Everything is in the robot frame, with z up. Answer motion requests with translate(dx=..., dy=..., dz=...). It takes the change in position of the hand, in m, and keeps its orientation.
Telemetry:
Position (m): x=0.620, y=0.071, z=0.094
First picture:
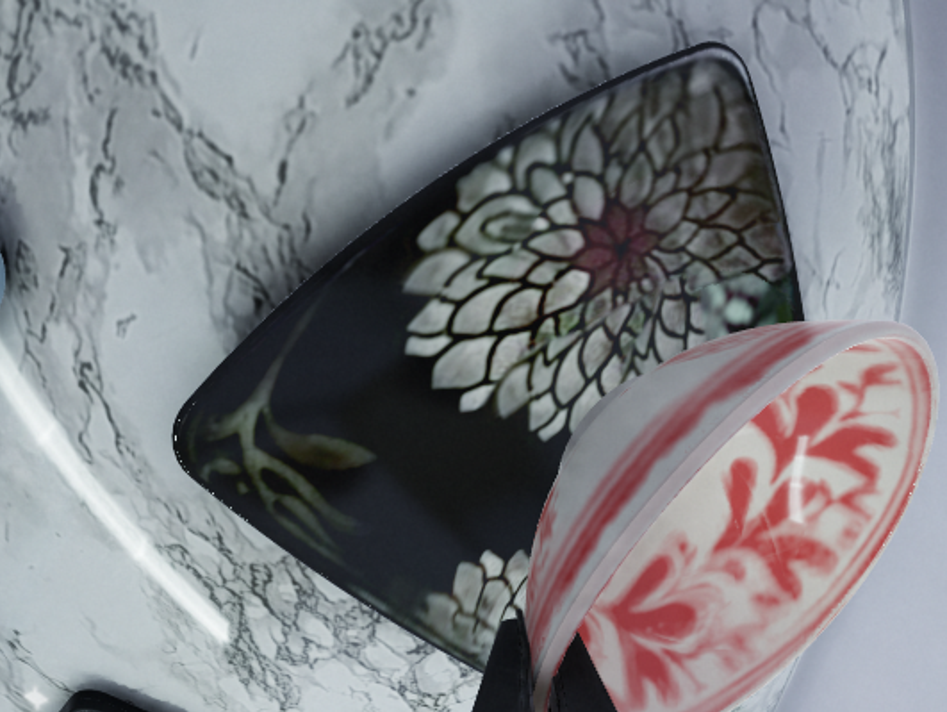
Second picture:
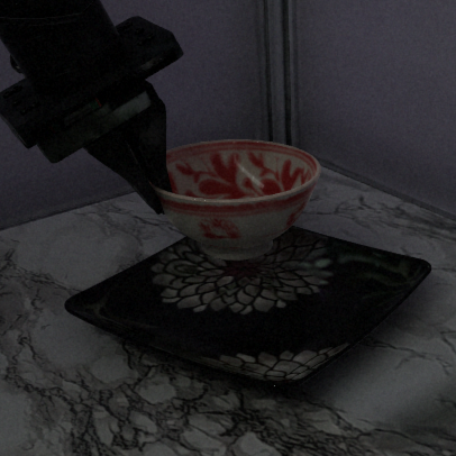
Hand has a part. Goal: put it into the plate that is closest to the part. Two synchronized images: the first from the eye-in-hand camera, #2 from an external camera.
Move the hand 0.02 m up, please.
translate(dx=0.000, dy=0.000, dz=0.020)
